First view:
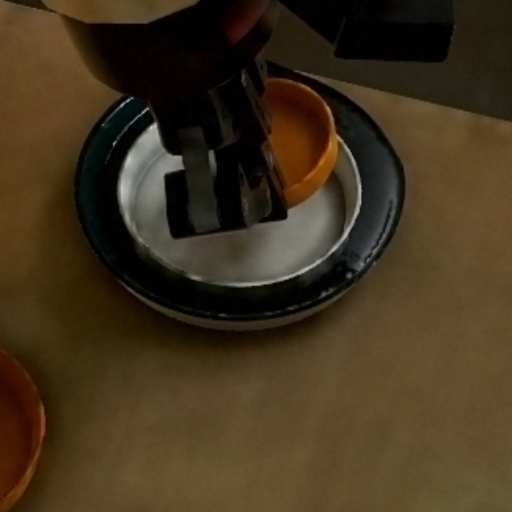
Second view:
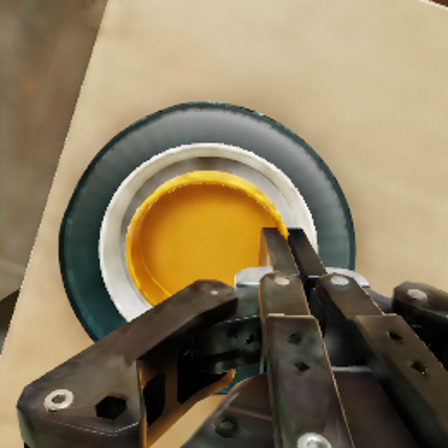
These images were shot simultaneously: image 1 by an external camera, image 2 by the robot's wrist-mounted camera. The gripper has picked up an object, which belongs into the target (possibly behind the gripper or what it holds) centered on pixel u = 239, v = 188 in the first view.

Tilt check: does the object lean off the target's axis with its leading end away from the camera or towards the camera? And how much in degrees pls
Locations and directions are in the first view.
1 degree towards

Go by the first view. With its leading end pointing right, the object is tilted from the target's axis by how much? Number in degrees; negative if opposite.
13

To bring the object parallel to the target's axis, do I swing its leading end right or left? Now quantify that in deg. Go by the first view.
13 degrees left

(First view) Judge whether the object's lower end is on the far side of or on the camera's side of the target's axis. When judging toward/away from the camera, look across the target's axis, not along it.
Camera's side

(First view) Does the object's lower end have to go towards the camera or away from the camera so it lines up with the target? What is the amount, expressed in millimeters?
2.0 mm away
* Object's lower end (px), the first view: [263, 157]
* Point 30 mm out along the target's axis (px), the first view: [239, 141]
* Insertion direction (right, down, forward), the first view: [0.02, 0.60, 0.80]
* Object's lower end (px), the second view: [209, 244]
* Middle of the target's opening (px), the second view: [206, 253]
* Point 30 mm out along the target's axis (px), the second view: [201, 271]
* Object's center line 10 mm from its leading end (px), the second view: [207, 255]
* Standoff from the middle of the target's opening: 23.0 mm
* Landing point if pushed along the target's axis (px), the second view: [211, 233]
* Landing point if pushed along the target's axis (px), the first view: [262, 193]

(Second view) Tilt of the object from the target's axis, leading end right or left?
Right

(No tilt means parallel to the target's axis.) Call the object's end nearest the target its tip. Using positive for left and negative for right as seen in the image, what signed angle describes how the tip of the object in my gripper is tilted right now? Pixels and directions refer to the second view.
-2°

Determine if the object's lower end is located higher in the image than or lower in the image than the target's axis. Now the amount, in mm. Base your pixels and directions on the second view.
8.9 mm higher

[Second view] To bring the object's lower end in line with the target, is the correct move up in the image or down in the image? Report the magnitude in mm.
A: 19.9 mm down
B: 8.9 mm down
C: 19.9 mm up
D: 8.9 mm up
B
